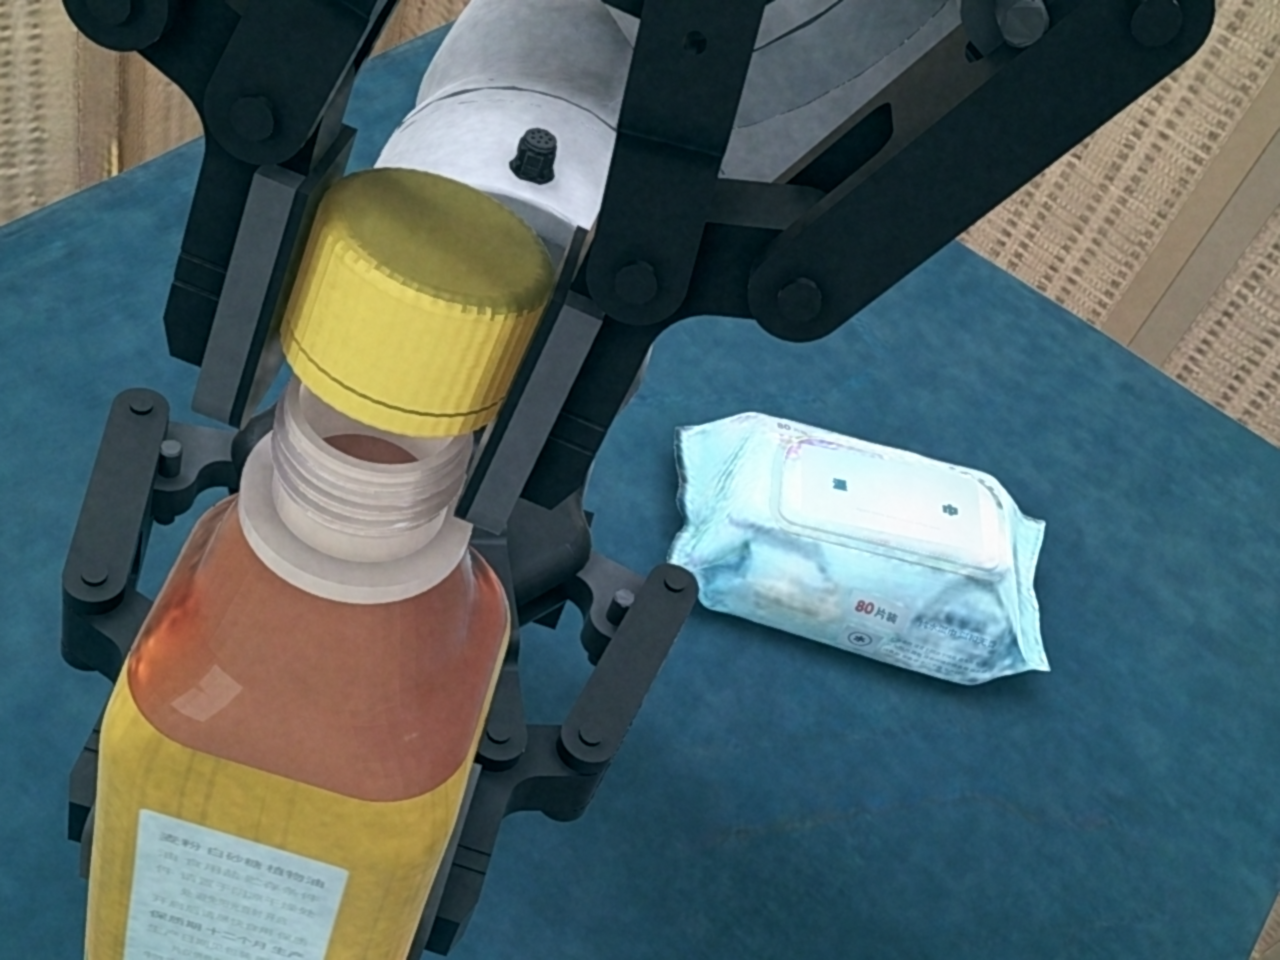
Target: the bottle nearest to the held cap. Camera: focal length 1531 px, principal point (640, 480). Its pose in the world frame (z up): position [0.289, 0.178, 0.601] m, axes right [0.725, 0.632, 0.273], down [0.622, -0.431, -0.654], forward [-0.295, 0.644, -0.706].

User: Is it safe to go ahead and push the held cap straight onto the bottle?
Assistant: Not yet. Swing the held cap's top 6 deg left and 8 deg toward the camera, pivoting on its lower end. Shift the held cap 1.8 mm toward the camera. Then guide it straight on.
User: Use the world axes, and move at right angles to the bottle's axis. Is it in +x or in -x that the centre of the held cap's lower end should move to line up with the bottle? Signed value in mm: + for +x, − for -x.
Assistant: 0.7
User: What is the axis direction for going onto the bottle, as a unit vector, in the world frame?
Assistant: [0.00, 0.00, -1.00]
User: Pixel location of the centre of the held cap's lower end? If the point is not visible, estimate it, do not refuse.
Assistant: (394, 362)
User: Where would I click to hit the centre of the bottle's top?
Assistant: (381, 404)
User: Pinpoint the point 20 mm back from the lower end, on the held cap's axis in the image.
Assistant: (440, 239)
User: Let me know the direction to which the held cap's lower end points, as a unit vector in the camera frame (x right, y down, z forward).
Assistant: [-0.38, 0.72, 0.58]
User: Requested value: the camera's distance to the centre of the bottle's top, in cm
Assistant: 20.9 cm
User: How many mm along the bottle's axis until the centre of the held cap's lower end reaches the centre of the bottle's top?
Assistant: 6.4 mm
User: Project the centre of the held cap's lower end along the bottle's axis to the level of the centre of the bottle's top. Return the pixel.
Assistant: (387, 396)
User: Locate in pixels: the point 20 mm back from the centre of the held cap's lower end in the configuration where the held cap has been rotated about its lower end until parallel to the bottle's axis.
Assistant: (420, 247)
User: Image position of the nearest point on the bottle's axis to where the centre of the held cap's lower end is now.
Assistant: (388, 370)
